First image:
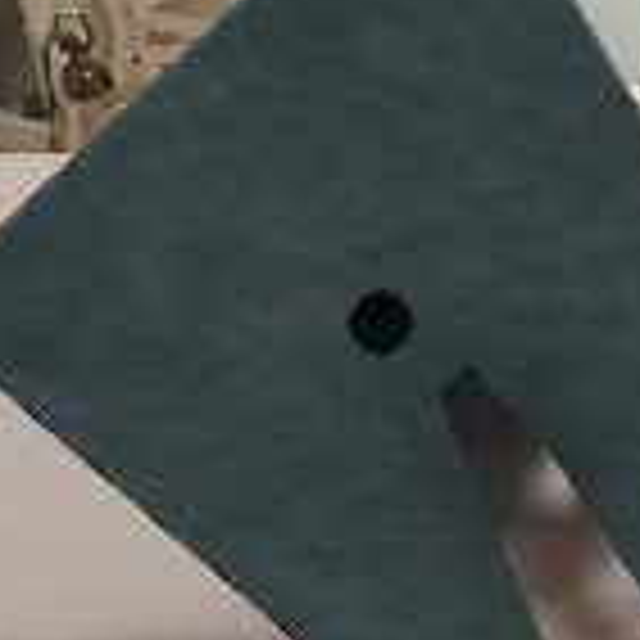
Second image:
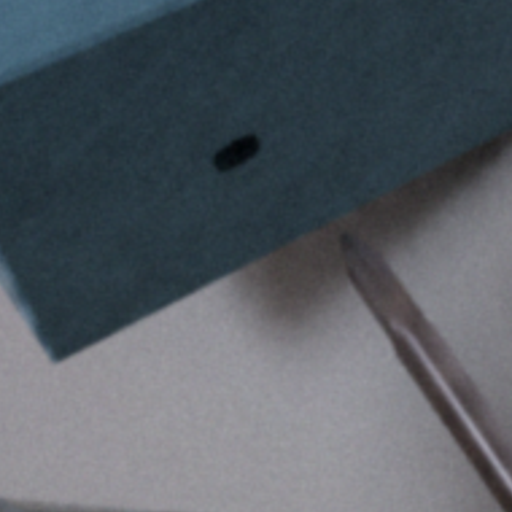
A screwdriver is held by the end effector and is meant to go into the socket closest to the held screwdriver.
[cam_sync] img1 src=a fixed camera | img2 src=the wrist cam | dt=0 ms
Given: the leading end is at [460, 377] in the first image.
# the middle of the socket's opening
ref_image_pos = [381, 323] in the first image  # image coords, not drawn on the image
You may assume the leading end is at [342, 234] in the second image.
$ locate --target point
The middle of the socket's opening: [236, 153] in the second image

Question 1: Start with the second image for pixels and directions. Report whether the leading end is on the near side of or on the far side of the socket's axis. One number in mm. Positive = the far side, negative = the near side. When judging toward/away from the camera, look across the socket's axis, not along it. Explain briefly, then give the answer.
The second image: leading end at [342, 234], socket at [236, 153]
The first image: leading end at [460, 377], socket at [381, 323]
Let g be the gap along the axis, d the offset away from the second image's camera, and s the offset to the right in the second image
s ≈ 4.2 mm
In the second image it looks 12.2 mm out along the axis: 0.91 g + 0.42 d - 0.01 s = 12.2
In the first image it looks 4.8 mm across the axis (right is positive): -0.78 d + 0.63 s = 4.8
Solving: g = 14.7 mm, d = -2.8 mm
Final answer: -2.8
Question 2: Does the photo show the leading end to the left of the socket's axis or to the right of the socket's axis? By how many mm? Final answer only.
Right, 4.2 mm
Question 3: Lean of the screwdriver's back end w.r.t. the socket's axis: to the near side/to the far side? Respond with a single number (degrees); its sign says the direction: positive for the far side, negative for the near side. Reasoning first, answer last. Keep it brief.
If it were straight, the screwdriver would be seen about 70° from end-on
It's seen about 69° from end-on
Its back end leans 70 - 69 = 1° to the near side, so its leading end points to the far side
Final answer: -1
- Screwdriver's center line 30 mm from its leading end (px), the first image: [557, 552]
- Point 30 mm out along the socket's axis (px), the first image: [419, 451]
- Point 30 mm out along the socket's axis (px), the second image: [394, 381]
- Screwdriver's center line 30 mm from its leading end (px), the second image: [505, 468]
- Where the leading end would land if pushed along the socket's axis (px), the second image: [264, 122]
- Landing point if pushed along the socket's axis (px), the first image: [436, 326]
